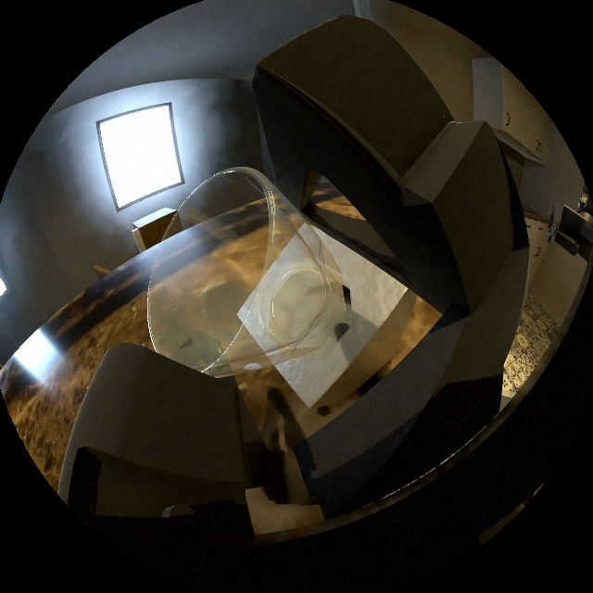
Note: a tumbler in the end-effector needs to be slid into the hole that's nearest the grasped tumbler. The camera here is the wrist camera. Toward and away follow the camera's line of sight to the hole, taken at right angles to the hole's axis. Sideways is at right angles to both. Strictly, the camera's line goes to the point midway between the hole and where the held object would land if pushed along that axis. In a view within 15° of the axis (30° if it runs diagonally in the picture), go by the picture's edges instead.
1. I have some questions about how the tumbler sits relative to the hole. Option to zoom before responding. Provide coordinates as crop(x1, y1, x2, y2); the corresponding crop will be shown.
crop(160, 110, 440, 390)
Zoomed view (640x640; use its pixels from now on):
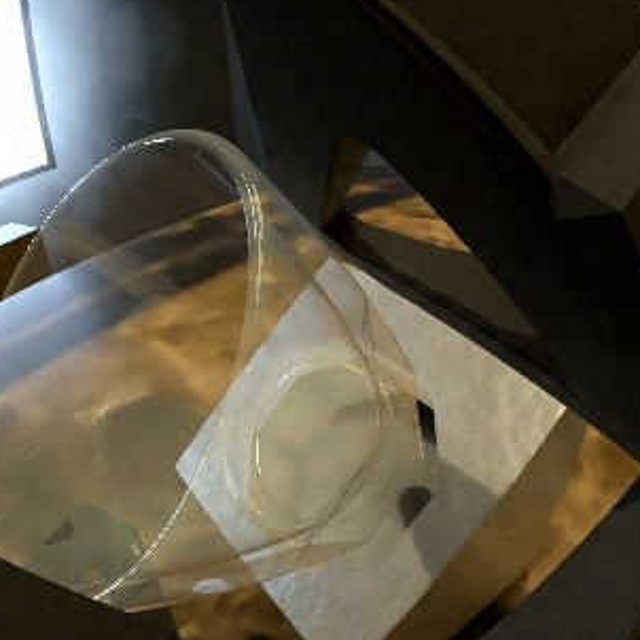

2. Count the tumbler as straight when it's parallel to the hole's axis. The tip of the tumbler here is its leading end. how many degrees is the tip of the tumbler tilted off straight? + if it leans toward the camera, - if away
-7°

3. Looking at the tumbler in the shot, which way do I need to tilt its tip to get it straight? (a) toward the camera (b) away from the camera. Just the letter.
a

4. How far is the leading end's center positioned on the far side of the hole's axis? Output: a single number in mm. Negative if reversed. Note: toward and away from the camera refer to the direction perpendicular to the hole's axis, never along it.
-5

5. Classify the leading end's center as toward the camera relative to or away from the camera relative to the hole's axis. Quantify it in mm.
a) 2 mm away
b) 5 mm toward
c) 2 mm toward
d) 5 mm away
b

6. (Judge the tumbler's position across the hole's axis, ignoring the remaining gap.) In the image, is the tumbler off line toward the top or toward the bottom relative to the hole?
Toward the top

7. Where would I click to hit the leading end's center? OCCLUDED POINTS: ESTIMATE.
x=323, y=439

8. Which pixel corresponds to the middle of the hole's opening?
x=333, y=459

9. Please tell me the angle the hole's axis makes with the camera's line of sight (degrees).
35 degrees

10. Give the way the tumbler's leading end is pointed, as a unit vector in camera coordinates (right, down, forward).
[0.51, 0.19, 0.84]

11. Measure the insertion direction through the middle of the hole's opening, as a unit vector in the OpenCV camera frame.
[0.54, 0.34, 0.77]

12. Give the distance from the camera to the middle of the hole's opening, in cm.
15.3 cm

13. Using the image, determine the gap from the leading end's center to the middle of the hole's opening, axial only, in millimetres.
16 mm

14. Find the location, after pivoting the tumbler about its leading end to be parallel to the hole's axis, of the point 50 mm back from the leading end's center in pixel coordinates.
x=195, y=362

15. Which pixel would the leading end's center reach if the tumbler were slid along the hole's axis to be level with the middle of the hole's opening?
x=351, y=456
